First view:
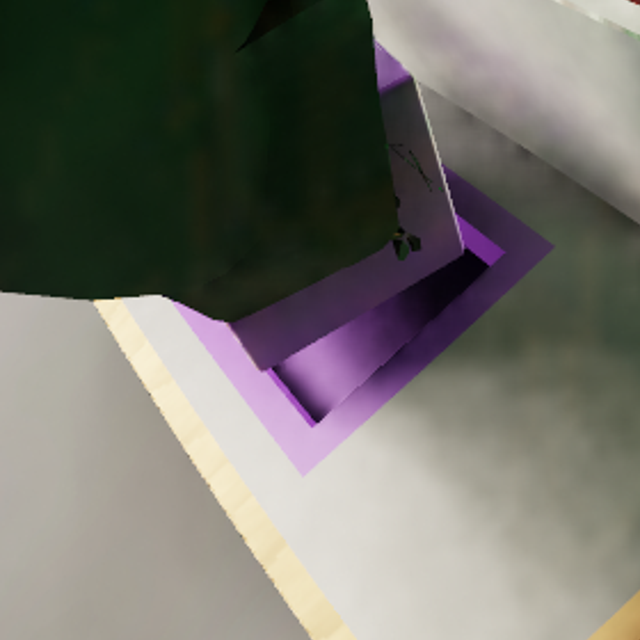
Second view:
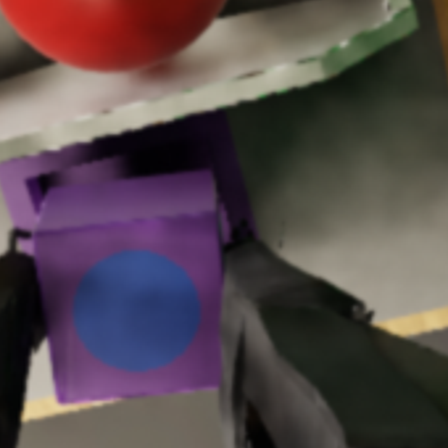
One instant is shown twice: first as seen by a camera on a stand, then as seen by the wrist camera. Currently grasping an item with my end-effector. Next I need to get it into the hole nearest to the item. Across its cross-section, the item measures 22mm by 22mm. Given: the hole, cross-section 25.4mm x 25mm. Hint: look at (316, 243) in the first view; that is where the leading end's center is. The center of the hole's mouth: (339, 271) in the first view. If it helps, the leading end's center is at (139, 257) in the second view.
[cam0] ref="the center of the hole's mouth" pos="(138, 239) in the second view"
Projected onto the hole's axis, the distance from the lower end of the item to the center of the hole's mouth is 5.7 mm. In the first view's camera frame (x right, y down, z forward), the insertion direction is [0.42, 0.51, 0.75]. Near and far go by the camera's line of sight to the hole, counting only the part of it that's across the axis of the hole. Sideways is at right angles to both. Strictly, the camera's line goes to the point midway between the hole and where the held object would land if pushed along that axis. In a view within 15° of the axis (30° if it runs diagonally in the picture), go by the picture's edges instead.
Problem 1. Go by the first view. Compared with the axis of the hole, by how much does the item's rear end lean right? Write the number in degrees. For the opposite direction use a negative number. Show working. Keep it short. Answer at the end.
Leading end at (316, 243)
10 mm back along its center line: (283, 174)
If it were straight, that would be at (269, 181)
The difference has a component of 15.5 px right
At about 11.04 px/mm, that's 15.5 / 11.04 = 1.4 mm
Its rear end leans asin(1.4 / 10) = 8° that way, so its leading end points left
=> 8

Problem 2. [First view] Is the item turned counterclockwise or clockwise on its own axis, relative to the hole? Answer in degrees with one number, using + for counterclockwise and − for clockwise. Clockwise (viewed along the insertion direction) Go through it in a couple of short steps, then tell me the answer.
Across its leading end, its midline runs from (220, 299) to (411, 188)
Matched to the hole, that would run from (225, 308) to (404, 181)
So it's rolled about 7° clockwise
=> -7

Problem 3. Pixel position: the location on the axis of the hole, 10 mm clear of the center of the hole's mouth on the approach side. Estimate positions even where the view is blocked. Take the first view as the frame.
(296, 215)

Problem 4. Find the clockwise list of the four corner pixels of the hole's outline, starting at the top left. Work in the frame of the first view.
(198, 285), (363, 142), (505, 256), (309, 429)

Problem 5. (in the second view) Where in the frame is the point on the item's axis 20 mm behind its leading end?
(136, 305)

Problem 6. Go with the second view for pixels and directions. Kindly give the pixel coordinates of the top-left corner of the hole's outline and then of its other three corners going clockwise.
(23, 178), (207, 135), (248, 299), (73, 337)

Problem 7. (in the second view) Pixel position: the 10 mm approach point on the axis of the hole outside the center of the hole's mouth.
(135, 271)

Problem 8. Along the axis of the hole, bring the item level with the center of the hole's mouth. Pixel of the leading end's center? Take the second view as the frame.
(140, 240)

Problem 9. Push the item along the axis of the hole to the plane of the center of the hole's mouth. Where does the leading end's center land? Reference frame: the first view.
(340, 274)
